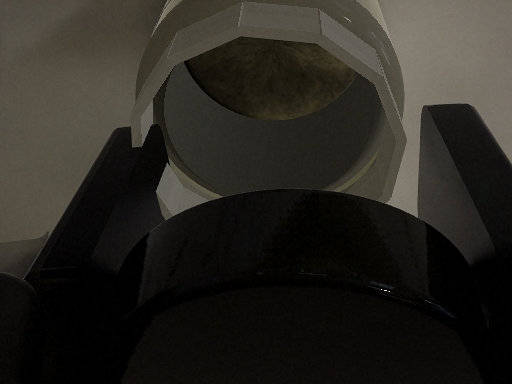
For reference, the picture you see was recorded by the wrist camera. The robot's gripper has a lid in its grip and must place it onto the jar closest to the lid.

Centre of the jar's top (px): (265, 158)
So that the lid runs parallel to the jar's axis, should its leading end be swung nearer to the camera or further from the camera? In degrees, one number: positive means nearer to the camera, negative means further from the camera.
-6
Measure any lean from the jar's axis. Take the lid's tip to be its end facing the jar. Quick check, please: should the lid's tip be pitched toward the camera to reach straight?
No
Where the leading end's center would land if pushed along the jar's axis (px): (292, 220)
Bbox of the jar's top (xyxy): [130, 26, 404, 257]
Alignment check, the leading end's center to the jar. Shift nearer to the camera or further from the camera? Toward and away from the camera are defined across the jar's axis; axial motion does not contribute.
Nearer
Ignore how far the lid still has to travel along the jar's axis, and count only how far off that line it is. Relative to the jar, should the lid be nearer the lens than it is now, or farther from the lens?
Nearer
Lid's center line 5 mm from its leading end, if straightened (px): (293, 349)
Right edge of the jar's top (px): (404, 160)
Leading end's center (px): (293, 317)
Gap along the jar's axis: 19.2 mm
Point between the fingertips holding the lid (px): (291, 163)
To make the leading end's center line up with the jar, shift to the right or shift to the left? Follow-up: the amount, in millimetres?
4.1 mm left
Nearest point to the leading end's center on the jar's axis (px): (260, 250)
